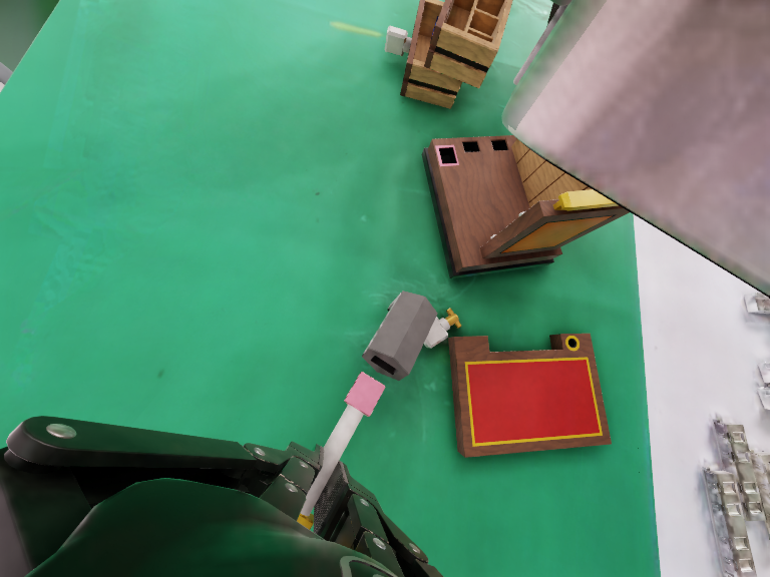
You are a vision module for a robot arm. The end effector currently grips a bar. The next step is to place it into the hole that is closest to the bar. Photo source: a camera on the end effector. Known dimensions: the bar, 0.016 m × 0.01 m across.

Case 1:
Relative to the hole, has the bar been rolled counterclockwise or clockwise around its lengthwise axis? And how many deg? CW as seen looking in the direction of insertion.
4 degrees counterclockwise
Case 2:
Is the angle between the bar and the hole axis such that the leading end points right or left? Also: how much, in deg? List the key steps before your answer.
Leading end at (372, 379)
50 mm back along its center line: (322, 469)
If it were straight, that would be at (322, 471)
The difference has a component of 0.8 px left
At about 2.08 px/mm, that's 0.8 / 2.08 = 0.4 mm
Its back end leans asin(0.4 / 50) = 0° that way
Final answer: 0 degrees
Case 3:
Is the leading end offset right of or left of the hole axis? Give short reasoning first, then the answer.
Leading end at (372, 379), hole at (384, 365)
Gap along the axis ≈ 11.1 mm
Pushed straight in, it lands at (381, 363)
Its miss has a component of 3.6 px left
Scale that way ≈ 1.69 px/mm
Offset = 3.6 / 1.69 = 2.1 mm
Final answer: left
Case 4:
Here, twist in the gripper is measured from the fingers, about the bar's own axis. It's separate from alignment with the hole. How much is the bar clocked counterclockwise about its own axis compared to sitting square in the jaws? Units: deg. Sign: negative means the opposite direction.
+4
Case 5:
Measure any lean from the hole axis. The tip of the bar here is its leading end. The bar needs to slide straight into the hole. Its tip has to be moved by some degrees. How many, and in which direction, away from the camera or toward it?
10 degrees, away from the camera.
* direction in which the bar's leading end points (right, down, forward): [0.48, -0.76, 0.43]
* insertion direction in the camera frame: [0.45, -0.68, 0.58]
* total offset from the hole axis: 2.2 mm
